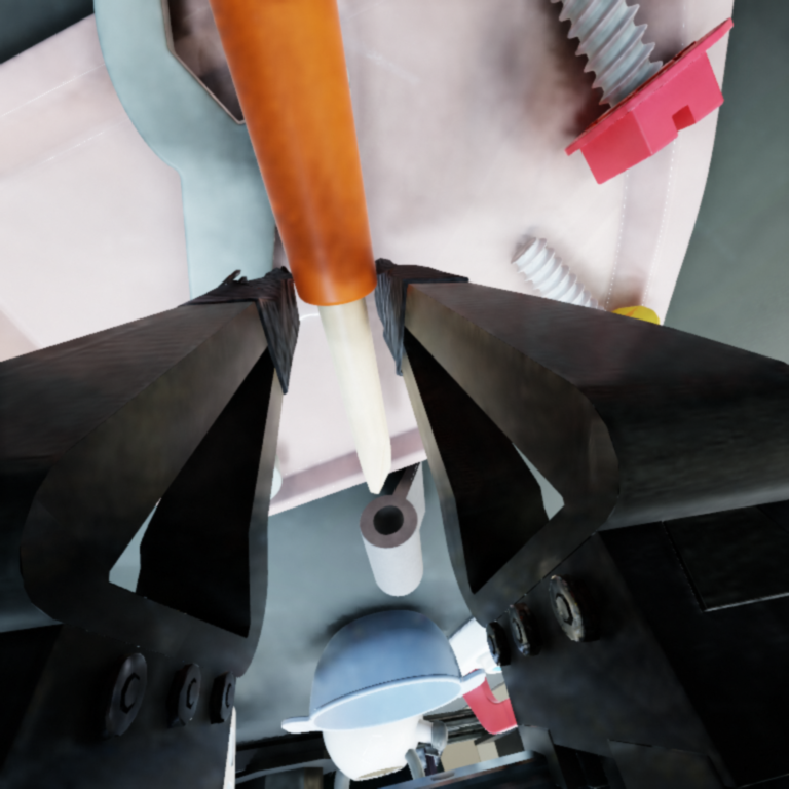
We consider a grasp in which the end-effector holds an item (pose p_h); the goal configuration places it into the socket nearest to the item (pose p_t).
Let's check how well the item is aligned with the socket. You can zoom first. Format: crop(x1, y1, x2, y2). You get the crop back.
crop(320, 400, 480, 560)
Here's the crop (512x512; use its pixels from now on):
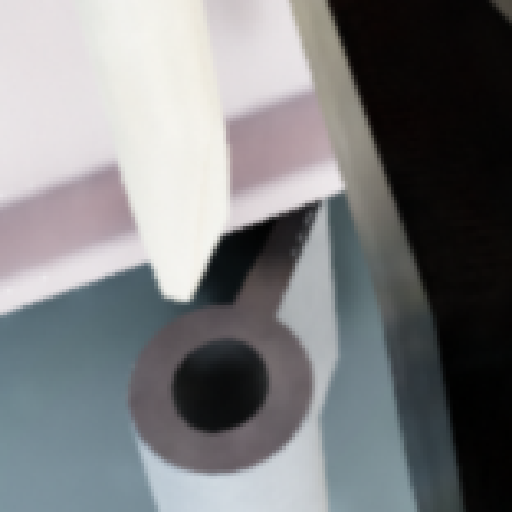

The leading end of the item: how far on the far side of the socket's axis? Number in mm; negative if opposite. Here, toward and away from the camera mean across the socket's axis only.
2.7

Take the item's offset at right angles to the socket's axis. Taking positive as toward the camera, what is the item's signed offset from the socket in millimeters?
-2.7 mm

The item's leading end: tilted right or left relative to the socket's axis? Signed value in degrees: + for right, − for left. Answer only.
1

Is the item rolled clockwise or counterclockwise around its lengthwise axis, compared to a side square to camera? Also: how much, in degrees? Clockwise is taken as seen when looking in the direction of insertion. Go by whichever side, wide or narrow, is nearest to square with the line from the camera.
Clockwise, 33°

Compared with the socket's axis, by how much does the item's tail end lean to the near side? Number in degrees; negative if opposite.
1
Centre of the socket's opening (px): [220, 384]
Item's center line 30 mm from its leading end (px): [158, 85]
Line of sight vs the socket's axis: 32°
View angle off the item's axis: 37°
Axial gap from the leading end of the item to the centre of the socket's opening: 23.8 mm
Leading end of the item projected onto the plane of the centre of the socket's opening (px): [218, 366]
